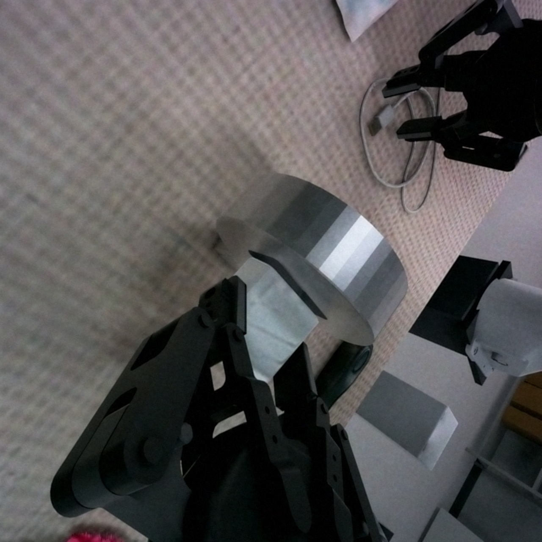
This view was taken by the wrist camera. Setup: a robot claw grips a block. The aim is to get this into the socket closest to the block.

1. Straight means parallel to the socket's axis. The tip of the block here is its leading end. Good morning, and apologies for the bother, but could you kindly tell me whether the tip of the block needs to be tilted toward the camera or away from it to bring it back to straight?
Away
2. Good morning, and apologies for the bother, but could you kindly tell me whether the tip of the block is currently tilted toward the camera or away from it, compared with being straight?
Toward
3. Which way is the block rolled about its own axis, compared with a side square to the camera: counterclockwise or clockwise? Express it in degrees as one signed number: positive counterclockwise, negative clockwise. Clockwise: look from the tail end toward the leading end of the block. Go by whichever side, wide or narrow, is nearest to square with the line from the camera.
-35.0
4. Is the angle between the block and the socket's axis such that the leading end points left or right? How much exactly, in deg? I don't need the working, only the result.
2.9 degrees right
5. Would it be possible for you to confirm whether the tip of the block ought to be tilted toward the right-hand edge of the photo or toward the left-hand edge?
It ought to be tilted toward the left-hand edge.
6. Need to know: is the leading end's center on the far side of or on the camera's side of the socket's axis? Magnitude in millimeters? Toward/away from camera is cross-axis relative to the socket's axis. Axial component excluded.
Hard to tell from this view: somewhere between 7.0 mm to the camera's side and 5.0 mm to the far side. I'd look again from closer, or from another side.
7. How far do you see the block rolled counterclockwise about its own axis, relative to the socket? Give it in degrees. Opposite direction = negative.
+3.9
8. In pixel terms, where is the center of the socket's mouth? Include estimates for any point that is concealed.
(288, 285)
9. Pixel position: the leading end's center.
(286, 288)
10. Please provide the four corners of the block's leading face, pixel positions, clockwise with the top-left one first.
(248, 254), (271, 264), (323, 322), (297, 307)
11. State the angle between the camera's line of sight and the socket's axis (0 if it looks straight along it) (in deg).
76.7
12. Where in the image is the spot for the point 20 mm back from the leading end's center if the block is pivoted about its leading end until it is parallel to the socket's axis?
(264, 315)
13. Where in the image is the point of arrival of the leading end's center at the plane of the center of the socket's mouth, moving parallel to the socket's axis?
(288, 285)
